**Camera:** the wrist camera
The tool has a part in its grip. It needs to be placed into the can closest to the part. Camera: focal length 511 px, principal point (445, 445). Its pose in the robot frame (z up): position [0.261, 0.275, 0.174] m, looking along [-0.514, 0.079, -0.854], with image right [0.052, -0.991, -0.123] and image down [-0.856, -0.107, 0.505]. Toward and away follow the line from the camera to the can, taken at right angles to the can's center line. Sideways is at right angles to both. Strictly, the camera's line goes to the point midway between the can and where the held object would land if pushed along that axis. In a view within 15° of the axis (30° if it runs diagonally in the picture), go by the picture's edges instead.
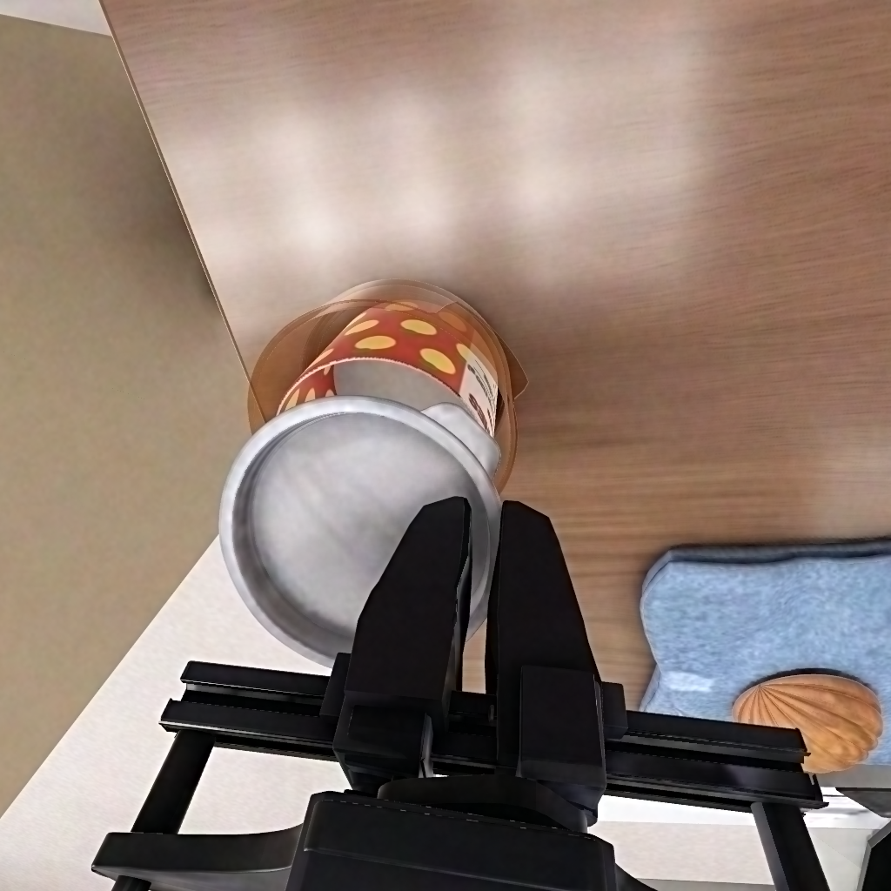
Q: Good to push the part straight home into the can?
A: No. Swing the part's rear end 7° to the right and 17° away from the viewer, pivoting on its leading end. Move the part 4.3 mm to the left and 2.6 mm toward the viewer. Then slide it straight in.

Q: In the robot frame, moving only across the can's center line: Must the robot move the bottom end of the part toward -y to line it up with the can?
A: no

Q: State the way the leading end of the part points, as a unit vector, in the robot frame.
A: [-0.31, -0.02, -0.95]

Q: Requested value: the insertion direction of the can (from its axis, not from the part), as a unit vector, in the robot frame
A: [0.00, 0.00, -1.00]

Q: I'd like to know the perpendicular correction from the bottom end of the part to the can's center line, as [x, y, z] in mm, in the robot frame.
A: [3.9, 3.2, 0.0]
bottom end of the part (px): (369, 530)
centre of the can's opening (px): (379, 461)
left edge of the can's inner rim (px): (276, 420)
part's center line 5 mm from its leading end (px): (363, 538)
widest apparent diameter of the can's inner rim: 217 px
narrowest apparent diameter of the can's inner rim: 176 px
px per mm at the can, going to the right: 3.6
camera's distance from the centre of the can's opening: 14.3 cm
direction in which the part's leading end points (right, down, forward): [0.12, -0.22, 0.97]
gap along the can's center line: 24.3 mm
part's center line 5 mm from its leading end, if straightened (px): (363, 544)
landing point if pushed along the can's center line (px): (390, 474)
